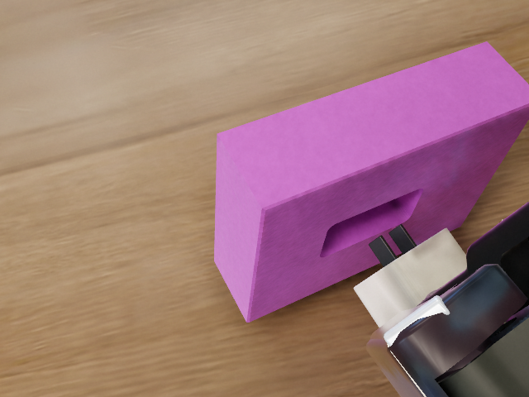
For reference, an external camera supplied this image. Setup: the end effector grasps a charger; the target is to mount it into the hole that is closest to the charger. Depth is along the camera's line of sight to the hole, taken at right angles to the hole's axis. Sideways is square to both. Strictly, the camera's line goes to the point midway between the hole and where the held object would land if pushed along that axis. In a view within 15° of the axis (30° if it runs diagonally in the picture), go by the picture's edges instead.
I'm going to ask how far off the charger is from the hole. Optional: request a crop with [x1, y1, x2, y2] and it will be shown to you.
[260, 160, 480, 380]
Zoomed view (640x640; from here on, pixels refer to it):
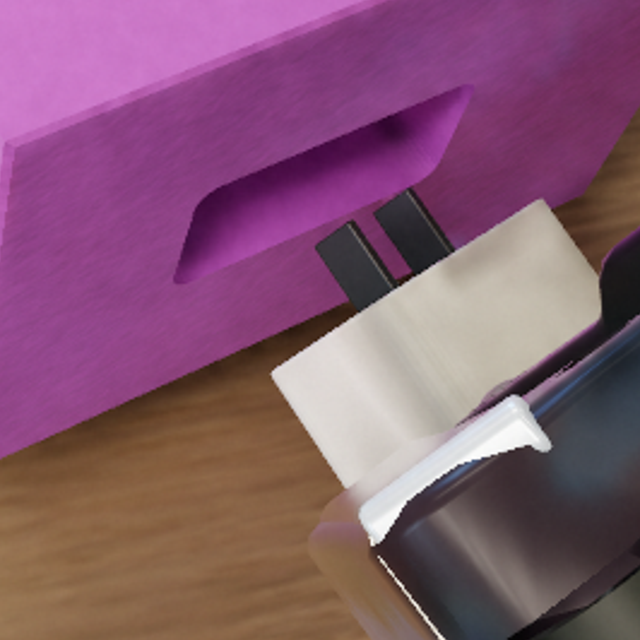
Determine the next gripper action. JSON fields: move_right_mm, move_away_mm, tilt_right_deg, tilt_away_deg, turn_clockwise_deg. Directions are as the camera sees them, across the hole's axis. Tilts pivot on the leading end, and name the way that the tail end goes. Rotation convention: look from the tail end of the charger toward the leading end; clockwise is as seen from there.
{"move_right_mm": -1.7, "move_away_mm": 3.1, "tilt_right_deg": 0, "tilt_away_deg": -16, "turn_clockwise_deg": -25}
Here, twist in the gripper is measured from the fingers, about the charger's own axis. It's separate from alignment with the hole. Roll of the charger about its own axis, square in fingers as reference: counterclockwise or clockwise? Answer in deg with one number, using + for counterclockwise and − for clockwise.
-20.7
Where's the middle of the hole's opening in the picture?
(323, 185)
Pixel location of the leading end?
(362, 215)
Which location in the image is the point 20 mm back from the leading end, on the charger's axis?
(466, 365)
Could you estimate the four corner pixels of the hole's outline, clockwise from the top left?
(198, 195), (481, 76), (431, 177), (169, 291)
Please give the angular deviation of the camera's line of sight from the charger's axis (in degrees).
86.7°
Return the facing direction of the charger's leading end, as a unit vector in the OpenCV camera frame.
[-0.54, -0.82, 0.21]
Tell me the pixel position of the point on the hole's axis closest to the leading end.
(355, 231)
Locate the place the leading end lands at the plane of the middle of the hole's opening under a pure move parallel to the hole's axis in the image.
(330, 169)
